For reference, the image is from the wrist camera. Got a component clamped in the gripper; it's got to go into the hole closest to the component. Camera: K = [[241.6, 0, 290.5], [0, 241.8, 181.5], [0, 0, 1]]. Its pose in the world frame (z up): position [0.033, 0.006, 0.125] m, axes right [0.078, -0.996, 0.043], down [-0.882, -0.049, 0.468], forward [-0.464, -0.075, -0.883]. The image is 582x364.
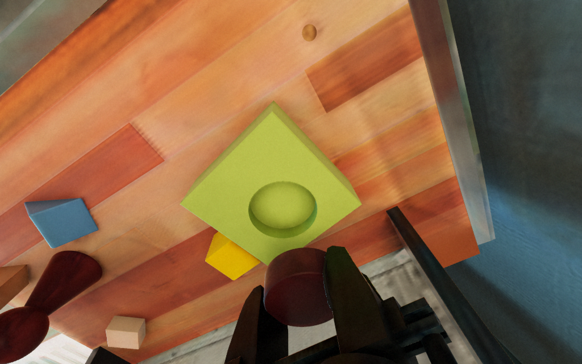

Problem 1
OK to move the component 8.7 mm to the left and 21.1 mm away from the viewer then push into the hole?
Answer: Not yet. That move goes the wrong way. Move the component 8.7 mm to the left and 21.1 mm toward the viewer. Then slide it straight in.
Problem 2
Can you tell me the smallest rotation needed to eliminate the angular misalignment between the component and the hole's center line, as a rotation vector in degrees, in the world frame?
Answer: [0, 0, 0]
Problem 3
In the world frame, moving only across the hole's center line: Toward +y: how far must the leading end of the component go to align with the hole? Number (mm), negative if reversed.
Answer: 11.5
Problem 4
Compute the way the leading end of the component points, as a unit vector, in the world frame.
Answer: [0.01, 0.01, -1.00]
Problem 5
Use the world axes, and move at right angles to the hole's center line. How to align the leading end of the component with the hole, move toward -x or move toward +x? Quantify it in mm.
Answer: +x, 19.7 mm
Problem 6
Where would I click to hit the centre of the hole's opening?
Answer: (283, 211)
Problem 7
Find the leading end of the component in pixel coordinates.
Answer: (302, 274)
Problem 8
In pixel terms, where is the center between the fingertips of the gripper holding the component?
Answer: (305, 281)
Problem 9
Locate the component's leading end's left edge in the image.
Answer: (265, 277)
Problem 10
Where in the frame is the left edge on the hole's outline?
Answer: (248, 214)
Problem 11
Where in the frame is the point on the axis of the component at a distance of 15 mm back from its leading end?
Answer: (305, 299)
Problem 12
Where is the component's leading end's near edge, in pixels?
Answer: (301, 246)
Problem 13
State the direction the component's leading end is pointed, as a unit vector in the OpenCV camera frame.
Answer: [-0.05, -0.47, 0.88]
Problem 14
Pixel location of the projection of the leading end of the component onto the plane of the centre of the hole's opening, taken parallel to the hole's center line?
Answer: (298, 237)
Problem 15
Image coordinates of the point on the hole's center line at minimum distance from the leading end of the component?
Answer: (283, 246)
